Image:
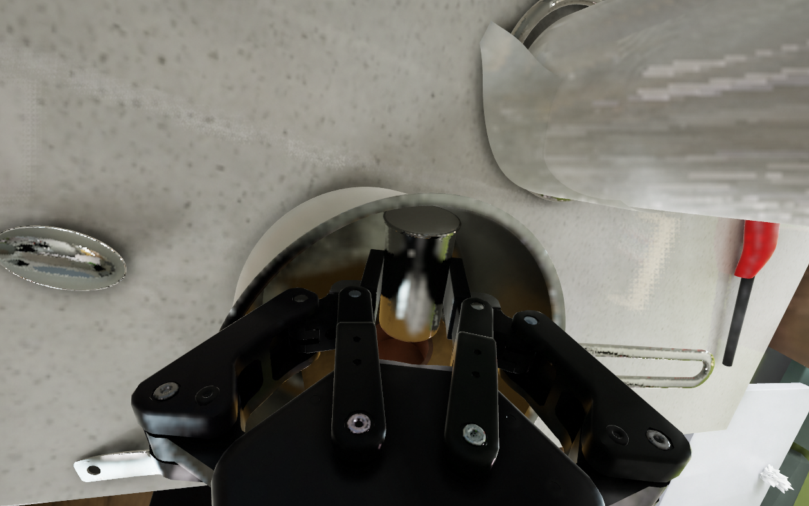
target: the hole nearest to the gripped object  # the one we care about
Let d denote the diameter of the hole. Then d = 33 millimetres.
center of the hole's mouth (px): x=397, y=343
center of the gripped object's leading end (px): x=409, y=322
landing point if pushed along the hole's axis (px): x=407, y=332

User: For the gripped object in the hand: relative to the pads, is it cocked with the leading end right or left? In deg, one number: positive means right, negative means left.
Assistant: 0

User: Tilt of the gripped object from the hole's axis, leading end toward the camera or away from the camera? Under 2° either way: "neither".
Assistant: toward

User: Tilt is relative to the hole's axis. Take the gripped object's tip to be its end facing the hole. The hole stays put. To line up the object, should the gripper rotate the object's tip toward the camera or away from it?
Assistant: Rotate the tip 12° away from the camera.

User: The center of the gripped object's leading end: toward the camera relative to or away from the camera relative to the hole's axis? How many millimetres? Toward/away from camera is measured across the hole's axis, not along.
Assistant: away, 8.3 mm

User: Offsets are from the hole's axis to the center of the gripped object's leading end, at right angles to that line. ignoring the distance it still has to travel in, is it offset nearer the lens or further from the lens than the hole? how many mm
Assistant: further from the lens, 8.3 mm
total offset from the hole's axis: 9.6 mm
